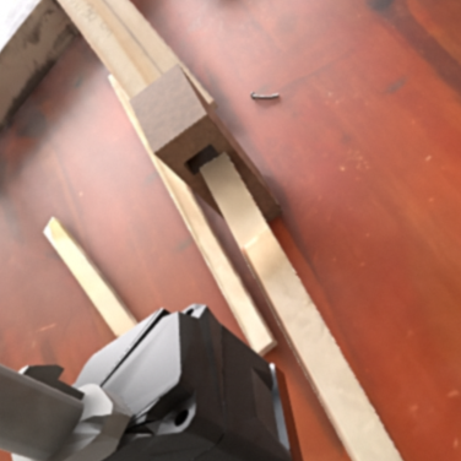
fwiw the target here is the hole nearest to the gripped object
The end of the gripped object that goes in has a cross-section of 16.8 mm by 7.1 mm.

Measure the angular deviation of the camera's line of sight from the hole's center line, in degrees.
37

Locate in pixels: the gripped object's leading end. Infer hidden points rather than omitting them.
(214, 163)

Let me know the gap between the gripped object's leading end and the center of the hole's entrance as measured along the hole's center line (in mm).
1

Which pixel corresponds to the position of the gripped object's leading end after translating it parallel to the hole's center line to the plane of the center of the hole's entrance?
(214, 162)

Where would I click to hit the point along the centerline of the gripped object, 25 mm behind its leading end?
(232, 196)

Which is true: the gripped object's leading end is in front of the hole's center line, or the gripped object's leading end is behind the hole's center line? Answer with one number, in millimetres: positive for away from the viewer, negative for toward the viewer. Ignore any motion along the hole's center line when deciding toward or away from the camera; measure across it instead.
4

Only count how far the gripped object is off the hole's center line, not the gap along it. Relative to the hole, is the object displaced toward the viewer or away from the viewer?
Away from the viewer

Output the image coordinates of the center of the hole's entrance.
(201, 160)

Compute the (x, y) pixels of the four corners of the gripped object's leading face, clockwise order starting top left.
(197, 167), (225, 151), (231, 160), (205, 176)

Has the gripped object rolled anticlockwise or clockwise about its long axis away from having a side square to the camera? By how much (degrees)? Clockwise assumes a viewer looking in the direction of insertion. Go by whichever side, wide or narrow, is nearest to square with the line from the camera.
7° anticlockwise

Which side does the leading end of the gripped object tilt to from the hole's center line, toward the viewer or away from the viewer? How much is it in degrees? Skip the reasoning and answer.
1° toward

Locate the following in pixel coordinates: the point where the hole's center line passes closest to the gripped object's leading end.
(202, 161)

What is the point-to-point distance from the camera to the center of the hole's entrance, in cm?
23.4 cm

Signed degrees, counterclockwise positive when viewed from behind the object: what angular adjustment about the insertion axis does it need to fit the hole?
+6

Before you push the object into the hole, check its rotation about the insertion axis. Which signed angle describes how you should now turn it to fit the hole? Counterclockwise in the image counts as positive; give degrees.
+6°

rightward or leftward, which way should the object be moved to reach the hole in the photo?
leftward

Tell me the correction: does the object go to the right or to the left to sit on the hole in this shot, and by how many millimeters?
To the left, 5 millimeters

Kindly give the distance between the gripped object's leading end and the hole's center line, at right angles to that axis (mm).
6
